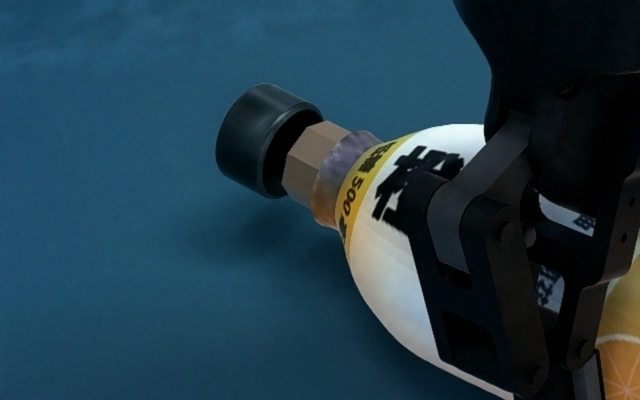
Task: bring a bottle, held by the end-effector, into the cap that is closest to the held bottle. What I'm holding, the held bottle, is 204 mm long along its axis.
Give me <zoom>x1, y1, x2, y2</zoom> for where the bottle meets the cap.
<zoom>180, 60, 390, 270</zoom>
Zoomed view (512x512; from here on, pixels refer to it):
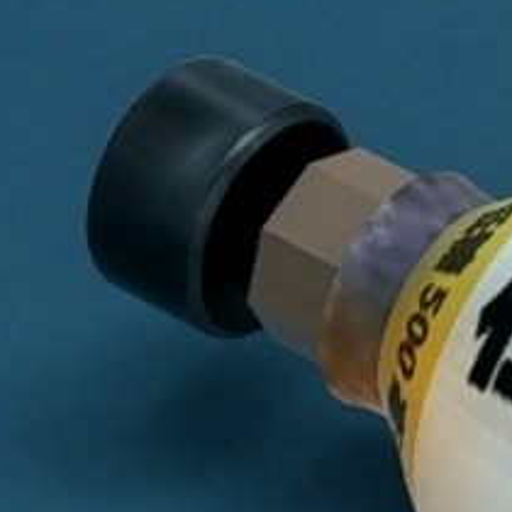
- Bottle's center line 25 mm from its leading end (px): [484, 330]
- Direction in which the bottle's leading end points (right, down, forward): [-0.76, -0.40, 0.50]
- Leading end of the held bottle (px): [316, 243]
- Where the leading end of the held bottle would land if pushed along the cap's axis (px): [285, 227]
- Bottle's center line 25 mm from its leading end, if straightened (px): [484, 330]
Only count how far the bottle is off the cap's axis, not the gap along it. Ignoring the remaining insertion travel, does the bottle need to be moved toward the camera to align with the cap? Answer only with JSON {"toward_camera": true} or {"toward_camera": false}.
{"toward_camera": true}
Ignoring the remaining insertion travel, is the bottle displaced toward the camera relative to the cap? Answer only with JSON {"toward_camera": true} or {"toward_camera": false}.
{"toward_camera": false}
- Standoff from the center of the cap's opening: 5 mm
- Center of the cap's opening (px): [275, 226]
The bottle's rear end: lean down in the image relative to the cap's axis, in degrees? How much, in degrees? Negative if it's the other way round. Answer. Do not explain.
0
